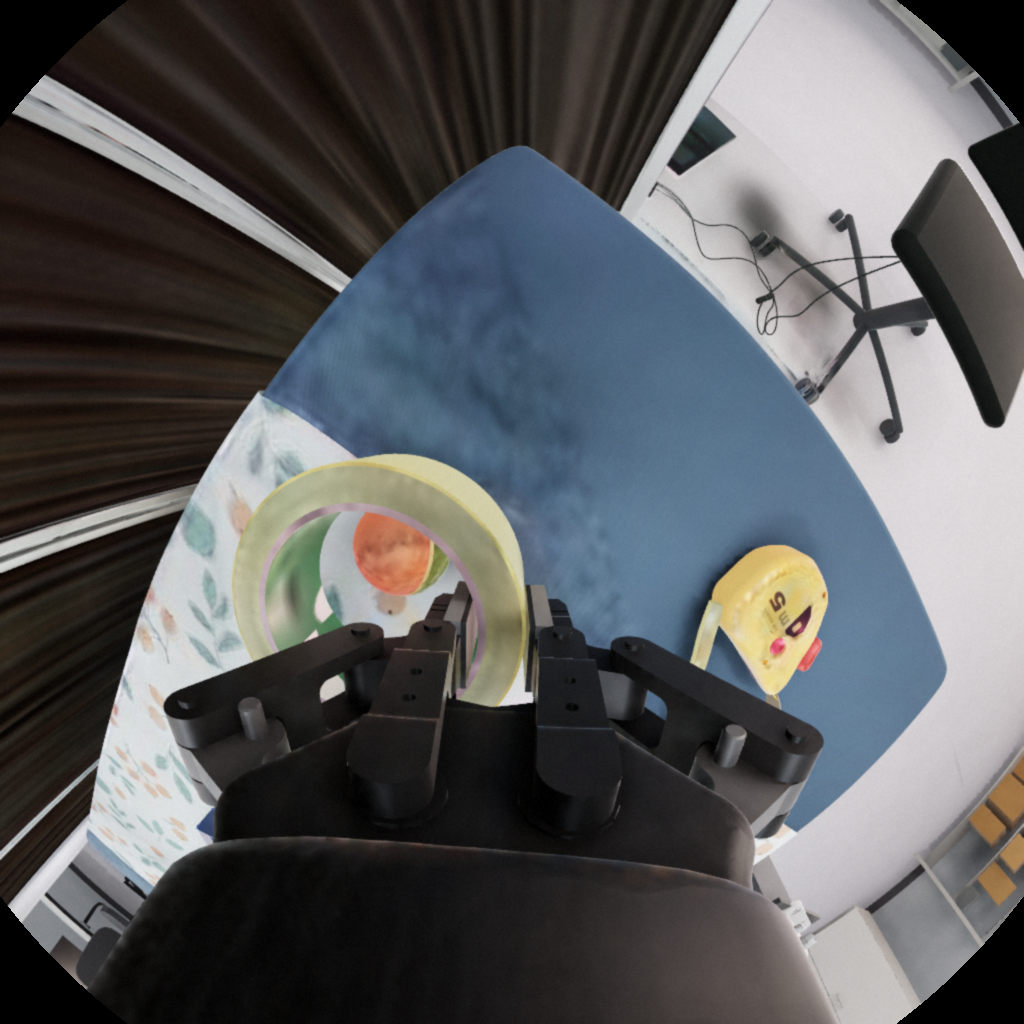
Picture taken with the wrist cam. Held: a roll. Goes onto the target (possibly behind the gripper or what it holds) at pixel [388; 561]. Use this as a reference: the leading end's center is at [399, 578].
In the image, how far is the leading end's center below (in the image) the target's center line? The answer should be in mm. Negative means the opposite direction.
4.2

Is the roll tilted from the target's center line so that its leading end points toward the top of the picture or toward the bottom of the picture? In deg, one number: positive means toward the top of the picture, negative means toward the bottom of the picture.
-1
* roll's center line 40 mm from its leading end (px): [370, 616]
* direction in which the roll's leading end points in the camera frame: [0.01, -0.18, 0.98]
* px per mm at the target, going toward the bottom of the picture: 2.2
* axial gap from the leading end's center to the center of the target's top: 10.3 mm
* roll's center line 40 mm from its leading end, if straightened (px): [370, 618]
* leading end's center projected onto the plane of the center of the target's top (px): [405, 570]
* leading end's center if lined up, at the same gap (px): [381, 568]
